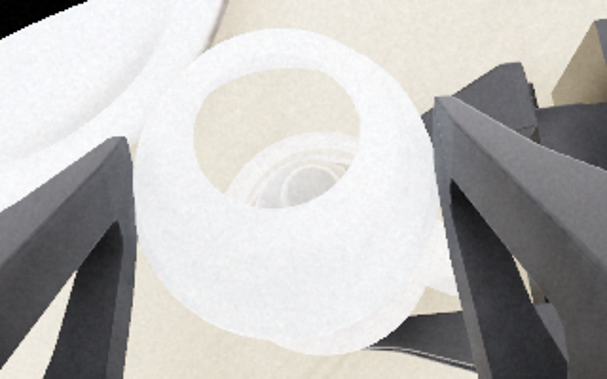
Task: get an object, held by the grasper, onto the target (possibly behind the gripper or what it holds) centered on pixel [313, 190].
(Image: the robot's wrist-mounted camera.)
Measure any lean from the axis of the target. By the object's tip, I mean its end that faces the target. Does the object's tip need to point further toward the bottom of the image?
No

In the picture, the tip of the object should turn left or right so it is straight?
left

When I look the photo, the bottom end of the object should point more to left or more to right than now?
left

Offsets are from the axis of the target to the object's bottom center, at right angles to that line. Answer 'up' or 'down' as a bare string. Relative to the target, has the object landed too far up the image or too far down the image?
down

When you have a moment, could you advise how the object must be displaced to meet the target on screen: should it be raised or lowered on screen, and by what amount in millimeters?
Raised, 2.8 mm

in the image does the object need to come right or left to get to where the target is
right
